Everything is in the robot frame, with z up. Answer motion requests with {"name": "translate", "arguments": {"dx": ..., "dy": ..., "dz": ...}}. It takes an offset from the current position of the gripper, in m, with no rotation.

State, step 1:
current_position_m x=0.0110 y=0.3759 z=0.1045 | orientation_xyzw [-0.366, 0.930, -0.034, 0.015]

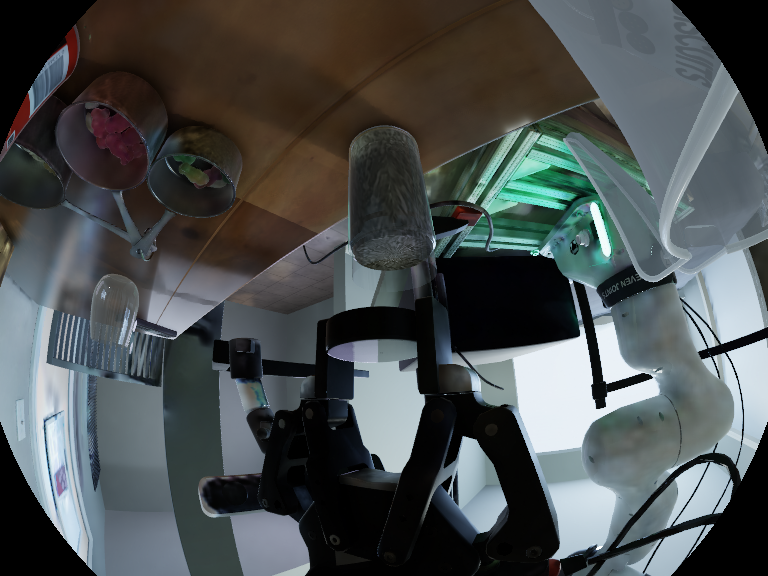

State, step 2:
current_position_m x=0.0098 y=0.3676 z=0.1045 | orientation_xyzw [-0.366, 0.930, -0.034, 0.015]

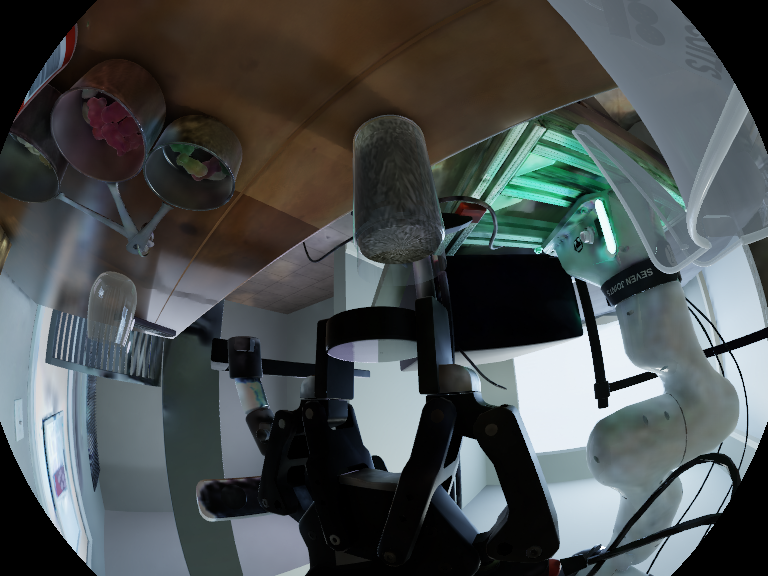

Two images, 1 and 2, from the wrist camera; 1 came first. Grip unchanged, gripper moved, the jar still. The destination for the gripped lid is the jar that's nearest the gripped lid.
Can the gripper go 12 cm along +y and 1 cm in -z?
{"name": "translate", "arguments": {"dx": 0.0000, "dy": 0.1200, "dz": -0.0100}}

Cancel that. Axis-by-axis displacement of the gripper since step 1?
x=-0.0012 y=-0.0083 z=0.0000
